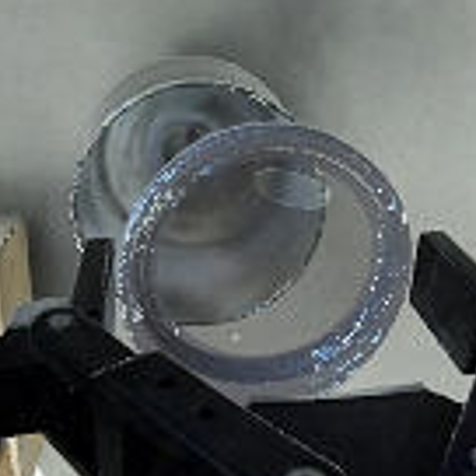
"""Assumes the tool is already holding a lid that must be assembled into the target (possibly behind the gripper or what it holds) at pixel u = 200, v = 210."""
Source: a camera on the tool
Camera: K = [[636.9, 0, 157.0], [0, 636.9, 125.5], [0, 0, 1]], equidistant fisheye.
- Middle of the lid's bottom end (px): (261, 252)
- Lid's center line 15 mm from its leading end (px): (270, 278)
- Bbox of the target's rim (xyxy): [76, 86, 321, 322]
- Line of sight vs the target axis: 16°
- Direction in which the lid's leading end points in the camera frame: [-0.02, -0.25, 0.97]
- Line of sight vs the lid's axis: 28°
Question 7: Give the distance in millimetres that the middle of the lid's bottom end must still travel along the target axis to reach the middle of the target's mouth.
Unclear from this far: about 19 to 40 mm. A closer look would settle it.
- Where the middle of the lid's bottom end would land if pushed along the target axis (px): (249, 226)
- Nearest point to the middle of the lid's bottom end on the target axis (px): (205, 235)
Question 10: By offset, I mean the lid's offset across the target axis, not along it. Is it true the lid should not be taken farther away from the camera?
Yes
